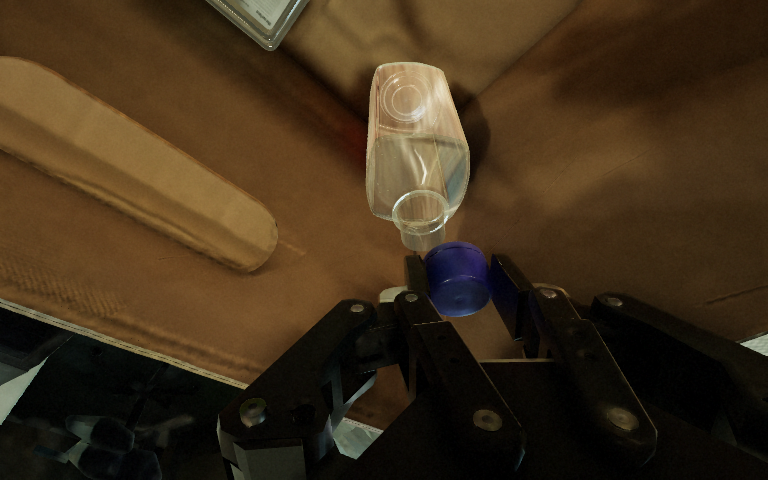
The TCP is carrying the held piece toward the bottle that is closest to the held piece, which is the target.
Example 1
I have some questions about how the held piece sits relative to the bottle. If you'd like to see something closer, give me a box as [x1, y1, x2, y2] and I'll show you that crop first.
[350, 170, 530, 350]
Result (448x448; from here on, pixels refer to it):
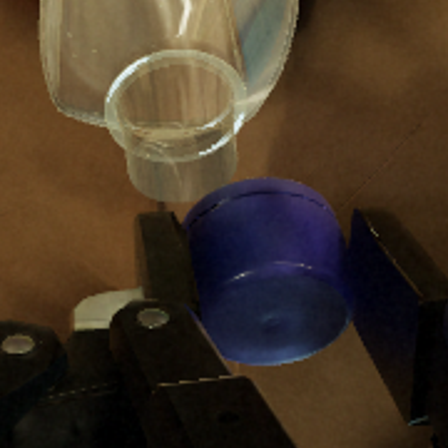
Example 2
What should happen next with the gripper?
Move the held piece 12 mm left. Then guide it straight on.
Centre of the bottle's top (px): (182, 165)
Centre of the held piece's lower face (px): (256, 231)
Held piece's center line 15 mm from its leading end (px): (267, 291)
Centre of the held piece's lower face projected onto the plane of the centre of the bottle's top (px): (241, 156)
